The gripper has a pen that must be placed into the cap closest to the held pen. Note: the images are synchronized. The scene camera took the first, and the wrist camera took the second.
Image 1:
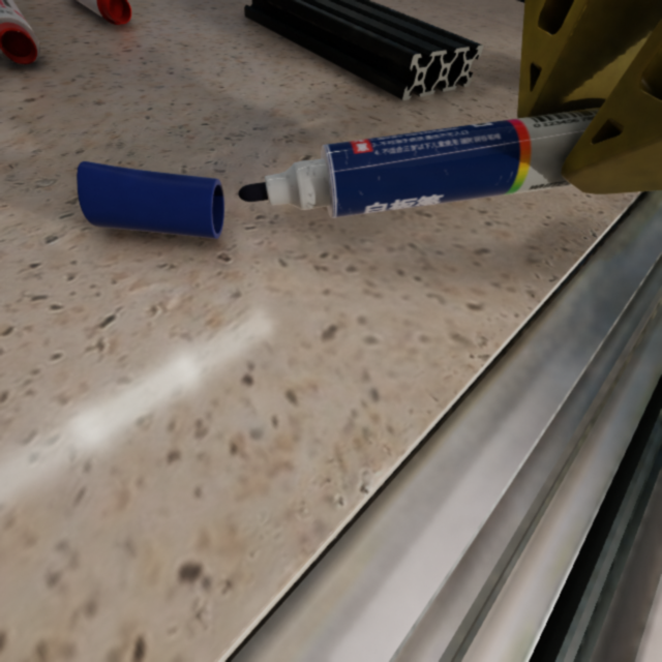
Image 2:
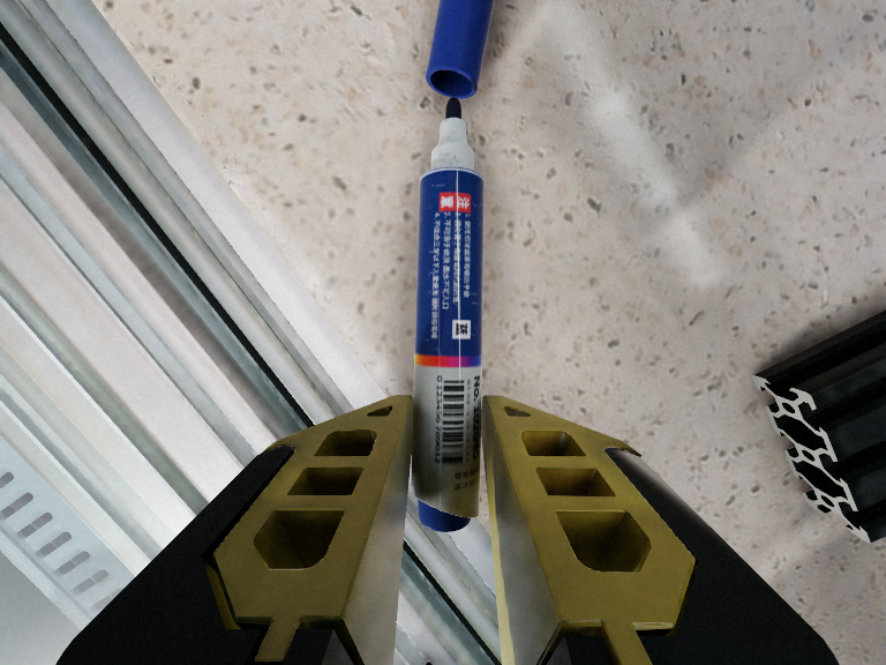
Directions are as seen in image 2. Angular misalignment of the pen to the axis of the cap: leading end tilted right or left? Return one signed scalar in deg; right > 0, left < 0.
-9.4

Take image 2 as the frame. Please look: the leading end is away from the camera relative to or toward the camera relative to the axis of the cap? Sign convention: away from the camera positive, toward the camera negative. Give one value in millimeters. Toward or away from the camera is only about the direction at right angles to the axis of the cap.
-4

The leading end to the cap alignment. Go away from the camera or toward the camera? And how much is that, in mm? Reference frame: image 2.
Away, 4 mm

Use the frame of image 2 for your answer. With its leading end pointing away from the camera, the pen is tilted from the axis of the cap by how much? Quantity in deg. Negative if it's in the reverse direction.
10.2

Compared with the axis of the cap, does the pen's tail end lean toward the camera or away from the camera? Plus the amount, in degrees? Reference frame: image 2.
Toward, 10.2°
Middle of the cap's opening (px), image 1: (218, 209)
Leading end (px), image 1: (238, 194)
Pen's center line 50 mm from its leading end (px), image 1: (421, 170)
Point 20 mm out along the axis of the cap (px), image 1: (292, 217)
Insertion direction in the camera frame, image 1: [-0.99, -0.08, -0.08]
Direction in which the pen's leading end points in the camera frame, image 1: [-0.99, 0.16, -0.07]
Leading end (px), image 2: (453, 97)
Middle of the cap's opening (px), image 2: (451, 84)
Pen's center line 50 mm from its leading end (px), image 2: (450, 274)
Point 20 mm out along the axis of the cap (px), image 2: (438, 156)
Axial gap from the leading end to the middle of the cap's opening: 5 mm
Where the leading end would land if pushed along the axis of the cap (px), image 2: (457, 77)
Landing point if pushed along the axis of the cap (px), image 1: (217, 192)

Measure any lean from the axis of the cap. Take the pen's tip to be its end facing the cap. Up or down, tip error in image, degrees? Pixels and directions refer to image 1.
Down 13.4°
